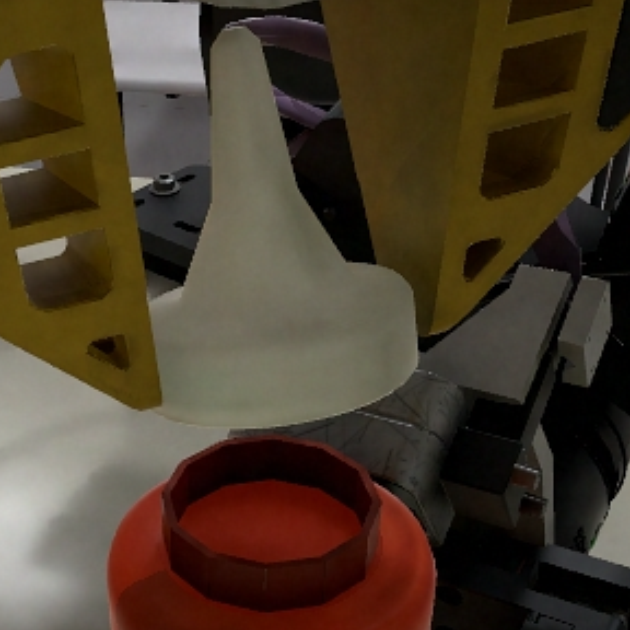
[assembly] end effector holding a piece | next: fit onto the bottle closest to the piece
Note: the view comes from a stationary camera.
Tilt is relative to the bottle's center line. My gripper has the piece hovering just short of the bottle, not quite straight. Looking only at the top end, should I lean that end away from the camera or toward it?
Toward the camera.
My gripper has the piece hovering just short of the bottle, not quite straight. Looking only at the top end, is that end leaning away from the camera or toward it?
Away from the camera.
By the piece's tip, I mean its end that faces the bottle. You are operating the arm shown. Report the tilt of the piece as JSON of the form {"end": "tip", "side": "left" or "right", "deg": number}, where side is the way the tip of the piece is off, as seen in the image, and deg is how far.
{"end": "tip", "side": "right", "deg": 8}
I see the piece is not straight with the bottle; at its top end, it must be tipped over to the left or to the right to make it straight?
It must be tipped to the right.
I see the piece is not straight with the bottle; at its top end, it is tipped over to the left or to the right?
It is tipped to the left.
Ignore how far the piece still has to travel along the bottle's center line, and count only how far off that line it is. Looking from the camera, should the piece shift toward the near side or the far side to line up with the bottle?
Far side
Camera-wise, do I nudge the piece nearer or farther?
farther
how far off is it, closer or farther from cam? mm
closer, 1.8 mm
